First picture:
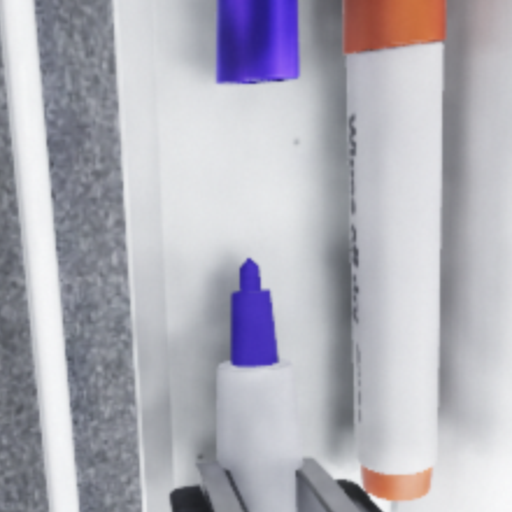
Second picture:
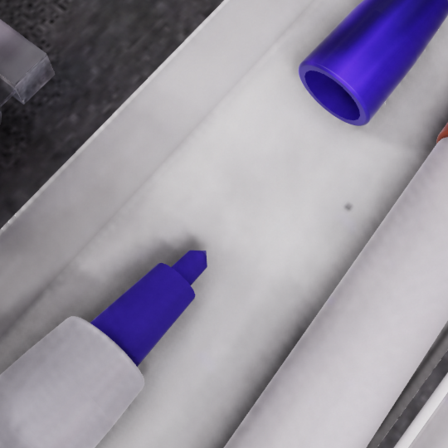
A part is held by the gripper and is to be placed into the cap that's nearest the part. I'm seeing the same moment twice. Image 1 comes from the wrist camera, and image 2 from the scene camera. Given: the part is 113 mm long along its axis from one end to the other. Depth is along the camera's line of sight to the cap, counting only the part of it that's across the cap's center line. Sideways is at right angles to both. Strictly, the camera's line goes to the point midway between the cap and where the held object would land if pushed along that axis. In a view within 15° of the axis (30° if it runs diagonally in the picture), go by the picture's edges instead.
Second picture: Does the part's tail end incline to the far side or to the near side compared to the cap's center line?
Near side

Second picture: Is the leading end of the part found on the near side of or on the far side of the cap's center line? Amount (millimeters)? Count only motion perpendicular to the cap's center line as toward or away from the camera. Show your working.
The second picture: leading end at [206, 250], cap at [332, 95]
The first picture: leading end at [248, 256], cap at [257, 81]
Let g be the gap along the axis, d the offset away from the second picture's camera, and s the offset to the right in the second picture
s ≈ 1.2 mm
In the second picture it looks 32.4 mm out along the axis: 0.93 g + 0.37 d = 32.4
In the first picture it looks -1.9 mm across the axis (right is positive): -0.65 d + 0.76 s = -1.9
Solving: g = 33.1 mm, d = 4.3 mm
Final answer: 4.3 mm to the far side
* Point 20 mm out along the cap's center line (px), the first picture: [257, 192]
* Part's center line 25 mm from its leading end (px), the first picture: [255, 377]
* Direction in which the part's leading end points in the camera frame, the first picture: [-0.08, -0.98, -0.16]
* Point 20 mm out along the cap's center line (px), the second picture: [257, 181]
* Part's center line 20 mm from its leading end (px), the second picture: [117, 340]
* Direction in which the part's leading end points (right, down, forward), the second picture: [0.58, -0.65, 0.50]
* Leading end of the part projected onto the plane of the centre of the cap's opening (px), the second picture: [331, 107]
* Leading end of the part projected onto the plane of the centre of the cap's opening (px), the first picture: [247, 83]

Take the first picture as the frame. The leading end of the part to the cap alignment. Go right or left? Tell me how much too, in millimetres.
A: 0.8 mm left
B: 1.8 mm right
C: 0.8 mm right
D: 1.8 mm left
B

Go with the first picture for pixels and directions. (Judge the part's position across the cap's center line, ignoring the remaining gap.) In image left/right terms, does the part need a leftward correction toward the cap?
No

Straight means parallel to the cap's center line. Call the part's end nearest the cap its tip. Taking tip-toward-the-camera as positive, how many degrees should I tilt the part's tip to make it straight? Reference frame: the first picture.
8 degrees

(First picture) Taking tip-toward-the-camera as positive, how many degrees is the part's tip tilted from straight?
-8 degrees
